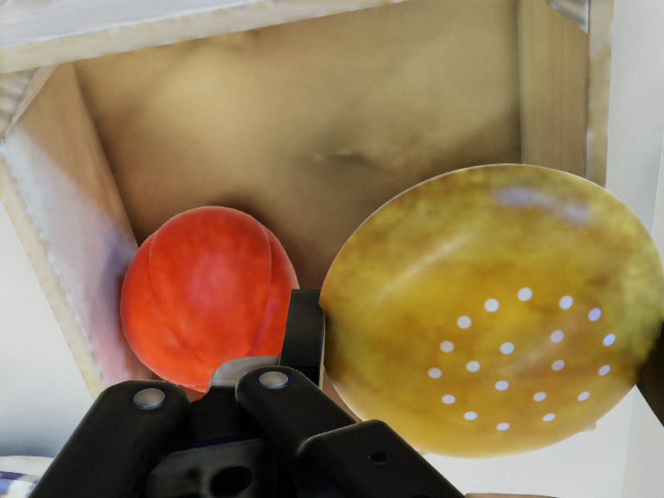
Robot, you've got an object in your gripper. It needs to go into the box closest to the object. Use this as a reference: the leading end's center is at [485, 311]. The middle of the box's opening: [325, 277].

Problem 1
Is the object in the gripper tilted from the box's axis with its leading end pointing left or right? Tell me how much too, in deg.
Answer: 1° right
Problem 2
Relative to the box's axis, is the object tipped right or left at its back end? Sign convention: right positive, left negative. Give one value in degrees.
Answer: -1
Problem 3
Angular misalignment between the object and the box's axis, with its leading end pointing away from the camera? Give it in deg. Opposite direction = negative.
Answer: 2
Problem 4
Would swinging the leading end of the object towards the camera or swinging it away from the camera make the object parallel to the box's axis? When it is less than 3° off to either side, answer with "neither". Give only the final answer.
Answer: neither
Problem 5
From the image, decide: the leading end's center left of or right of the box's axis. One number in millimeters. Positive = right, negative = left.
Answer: 33.4
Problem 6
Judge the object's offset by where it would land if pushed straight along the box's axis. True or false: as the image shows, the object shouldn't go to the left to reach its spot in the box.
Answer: False
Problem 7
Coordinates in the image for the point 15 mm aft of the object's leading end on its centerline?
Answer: [499, 356]
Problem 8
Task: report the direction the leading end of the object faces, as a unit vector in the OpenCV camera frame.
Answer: [-0.02, -0.52, 0.85]
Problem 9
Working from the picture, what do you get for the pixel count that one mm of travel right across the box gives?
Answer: 4.2
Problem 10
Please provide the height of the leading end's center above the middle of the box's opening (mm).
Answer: 20.0
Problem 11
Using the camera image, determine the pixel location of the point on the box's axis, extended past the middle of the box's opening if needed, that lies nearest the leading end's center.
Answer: [329, 330]
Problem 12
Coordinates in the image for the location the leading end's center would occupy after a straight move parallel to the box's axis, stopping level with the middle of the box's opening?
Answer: [466, 259]
